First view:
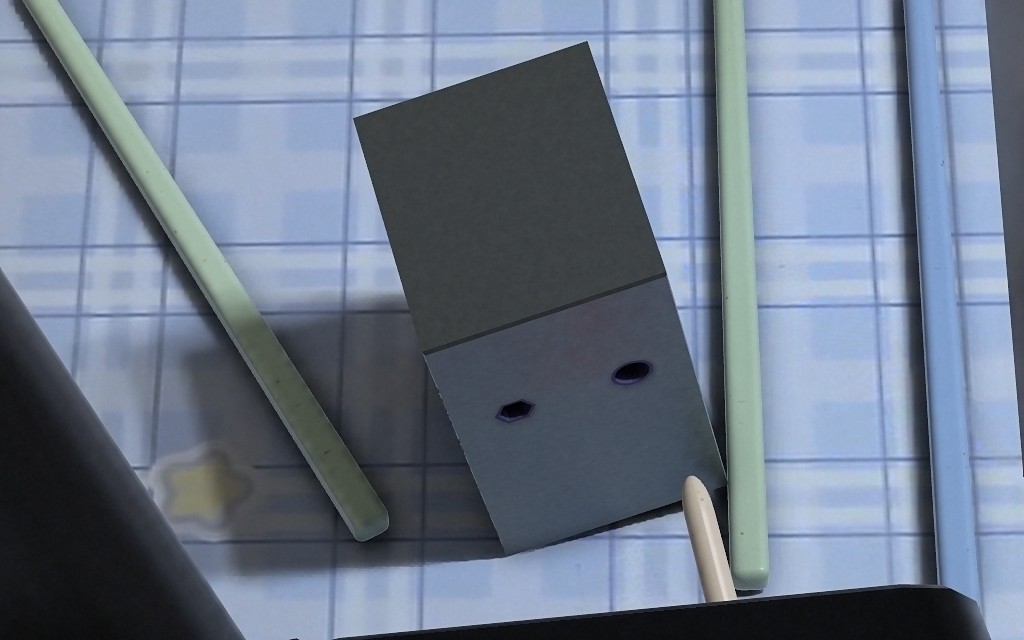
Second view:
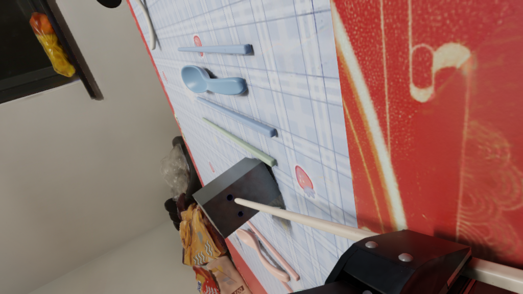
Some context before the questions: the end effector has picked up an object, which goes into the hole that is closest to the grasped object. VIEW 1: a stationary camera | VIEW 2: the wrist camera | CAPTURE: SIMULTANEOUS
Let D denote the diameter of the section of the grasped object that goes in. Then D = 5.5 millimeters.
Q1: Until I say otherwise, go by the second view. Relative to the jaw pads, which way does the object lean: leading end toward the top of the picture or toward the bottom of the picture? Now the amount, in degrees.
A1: 0°
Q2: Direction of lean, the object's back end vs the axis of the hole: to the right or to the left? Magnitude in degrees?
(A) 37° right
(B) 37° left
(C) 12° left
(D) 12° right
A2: D
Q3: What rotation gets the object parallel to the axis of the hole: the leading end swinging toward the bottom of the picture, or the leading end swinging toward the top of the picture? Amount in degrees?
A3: Up, 3°
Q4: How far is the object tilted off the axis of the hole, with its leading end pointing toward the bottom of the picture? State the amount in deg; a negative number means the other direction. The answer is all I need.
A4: +3
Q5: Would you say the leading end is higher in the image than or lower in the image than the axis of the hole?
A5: Higher
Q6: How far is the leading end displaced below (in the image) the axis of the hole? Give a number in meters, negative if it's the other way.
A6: -0.0031
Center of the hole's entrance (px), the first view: (632, 372)
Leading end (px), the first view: (689, 475)
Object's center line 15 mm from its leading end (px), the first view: (710, 556)
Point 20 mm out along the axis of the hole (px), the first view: (663, 466)
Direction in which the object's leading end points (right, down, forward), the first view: [-0.22, -0.91, 0.35]
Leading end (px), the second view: (235, 199)
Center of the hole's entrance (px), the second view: (229, 197)
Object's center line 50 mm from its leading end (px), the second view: (267, 209)
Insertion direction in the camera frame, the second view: [-0.41, -0.05, 0.91]
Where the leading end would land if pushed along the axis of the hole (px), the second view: (227, 194)
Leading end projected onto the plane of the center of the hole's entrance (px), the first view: (652, 365)
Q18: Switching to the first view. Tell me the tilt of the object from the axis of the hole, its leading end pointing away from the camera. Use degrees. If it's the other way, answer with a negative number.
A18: -12
